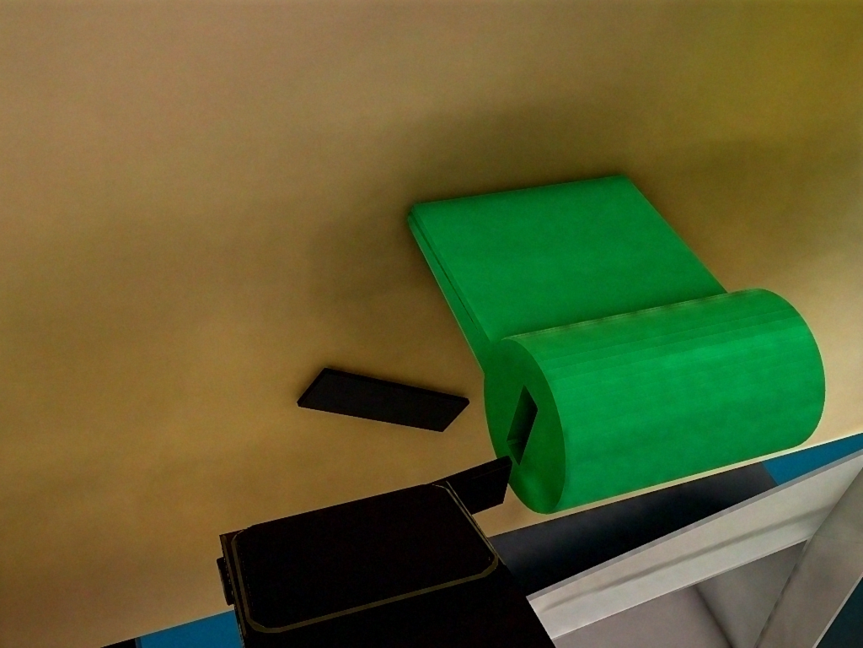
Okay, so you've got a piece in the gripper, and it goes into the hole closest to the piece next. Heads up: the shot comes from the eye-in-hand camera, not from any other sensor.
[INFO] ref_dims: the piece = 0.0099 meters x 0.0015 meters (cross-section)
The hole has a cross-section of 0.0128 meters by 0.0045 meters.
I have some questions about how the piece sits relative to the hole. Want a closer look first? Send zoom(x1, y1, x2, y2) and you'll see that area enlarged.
zoom(350, 310, 630, 590)
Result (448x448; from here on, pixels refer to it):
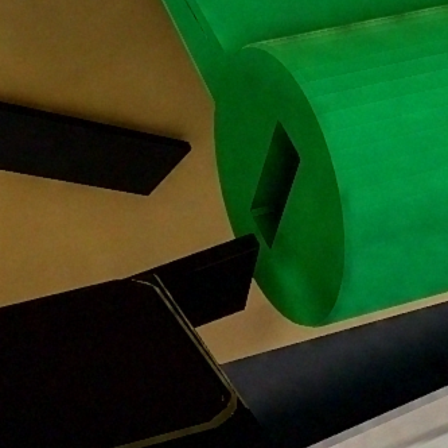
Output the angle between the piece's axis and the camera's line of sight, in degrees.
70.7°
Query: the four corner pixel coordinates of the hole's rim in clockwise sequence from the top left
(278, 118), (300, 158), (270, 250), (249, 211)
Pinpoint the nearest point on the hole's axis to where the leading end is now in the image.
(216, 199)
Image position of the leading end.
(249, 271)
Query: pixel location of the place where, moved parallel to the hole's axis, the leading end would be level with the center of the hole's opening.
(308, 256)
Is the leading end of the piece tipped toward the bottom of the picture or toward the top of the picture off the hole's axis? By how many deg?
up, 5.4°
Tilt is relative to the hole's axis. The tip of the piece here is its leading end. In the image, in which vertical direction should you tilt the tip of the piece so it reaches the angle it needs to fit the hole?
Down
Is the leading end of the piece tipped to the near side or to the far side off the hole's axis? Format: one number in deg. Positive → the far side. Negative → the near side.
-2.6
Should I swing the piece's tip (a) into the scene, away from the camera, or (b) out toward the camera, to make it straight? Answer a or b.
a
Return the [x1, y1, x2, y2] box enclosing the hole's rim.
[249, 118, 300, 250]
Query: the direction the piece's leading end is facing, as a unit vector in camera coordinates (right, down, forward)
[0.91, -0.27, 0.31]
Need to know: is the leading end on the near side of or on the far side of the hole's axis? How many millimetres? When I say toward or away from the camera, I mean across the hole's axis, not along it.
near side, 3.3 mm
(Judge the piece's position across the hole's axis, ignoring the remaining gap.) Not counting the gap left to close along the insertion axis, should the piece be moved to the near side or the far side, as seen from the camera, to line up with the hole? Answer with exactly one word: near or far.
far
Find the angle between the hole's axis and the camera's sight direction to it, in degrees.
66.2°
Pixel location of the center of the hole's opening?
(274, 186)
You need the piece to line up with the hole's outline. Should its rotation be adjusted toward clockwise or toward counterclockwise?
It should be adjusted toward counterclockwise.
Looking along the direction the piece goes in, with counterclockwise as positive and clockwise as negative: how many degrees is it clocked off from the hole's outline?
-2.2°
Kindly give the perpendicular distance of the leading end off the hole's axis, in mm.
7.2 mm
